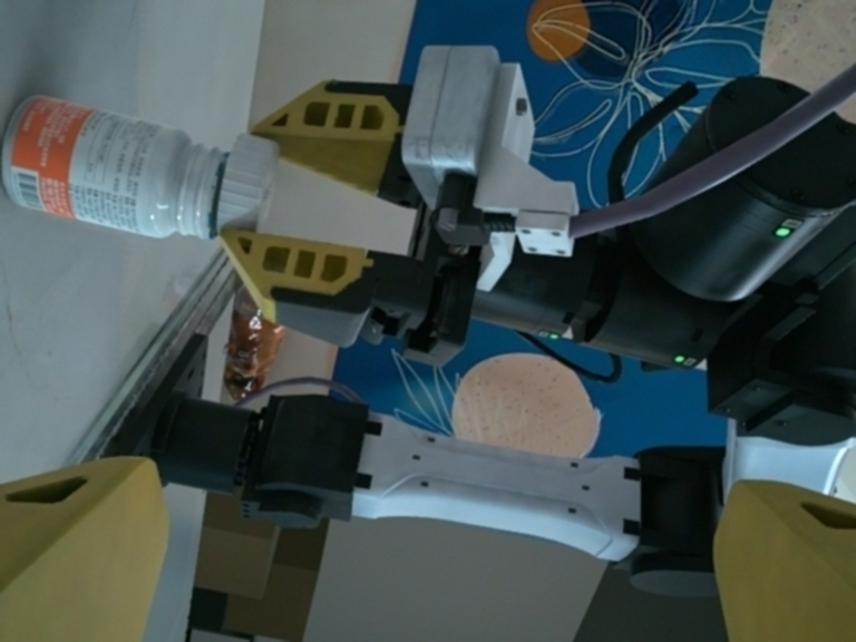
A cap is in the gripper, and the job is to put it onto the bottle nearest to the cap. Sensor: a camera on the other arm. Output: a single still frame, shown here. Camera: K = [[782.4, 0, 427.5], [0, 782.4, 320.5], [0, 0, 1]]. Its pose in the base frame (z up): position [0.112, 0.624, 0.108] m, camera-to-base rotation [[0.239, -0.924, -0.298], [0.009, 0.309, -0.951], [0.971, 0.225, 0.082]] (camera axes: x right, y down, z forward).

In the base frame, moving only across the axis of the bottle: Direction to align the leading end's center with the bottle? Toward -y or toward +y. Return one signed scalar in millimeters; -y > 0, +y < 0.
-5.5
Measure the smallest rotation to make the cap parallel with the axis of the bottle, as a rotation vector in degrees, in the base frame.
[-2, 1, 0]
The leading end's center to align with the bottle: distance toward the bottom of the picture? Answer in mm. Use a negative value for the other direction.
5.3
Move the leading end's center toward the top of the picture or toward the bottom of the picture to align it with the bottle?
Down
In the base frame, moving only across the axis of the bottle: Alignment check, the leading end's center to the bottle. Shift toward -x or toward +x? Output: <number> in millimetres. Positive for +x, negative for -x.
-4.3
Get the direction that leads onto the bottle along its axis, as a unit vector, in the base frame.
[0.00, 0.00, -1.00]
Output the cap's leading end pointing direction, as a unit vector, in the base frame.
[0.02, 0.04, -1.00]
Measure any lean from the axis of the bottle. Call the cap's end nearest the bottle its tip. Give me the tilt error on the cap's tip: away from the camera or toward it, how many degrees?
Toward the camera, 2°
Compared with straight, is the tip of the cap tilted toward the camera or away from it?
The tip is tilted 2° toward the camera.
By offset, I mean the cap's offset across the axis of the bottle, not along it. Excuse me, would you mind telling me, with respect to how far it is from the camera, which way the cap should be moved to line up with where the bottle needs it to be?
Nearer the camera
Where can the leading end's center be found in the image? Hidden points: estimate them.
x=230, y=184
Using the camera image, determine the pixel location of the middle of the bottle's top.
x=223, y=196
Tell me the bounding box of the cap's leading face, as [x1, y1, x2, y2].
[216, 132, 243, 235]
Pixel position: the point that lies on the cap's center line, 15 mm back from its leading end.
x=267, y=193
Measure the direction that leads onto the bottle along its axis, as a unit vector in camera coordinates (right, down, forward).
[-0.97, -0.22, -0.08]
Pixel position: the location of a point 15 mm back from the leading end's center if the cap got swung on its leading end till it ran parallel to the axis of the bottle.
x=267, y=193
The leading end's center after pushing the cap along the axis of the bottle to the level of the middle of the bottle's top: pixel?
x=228, y=183
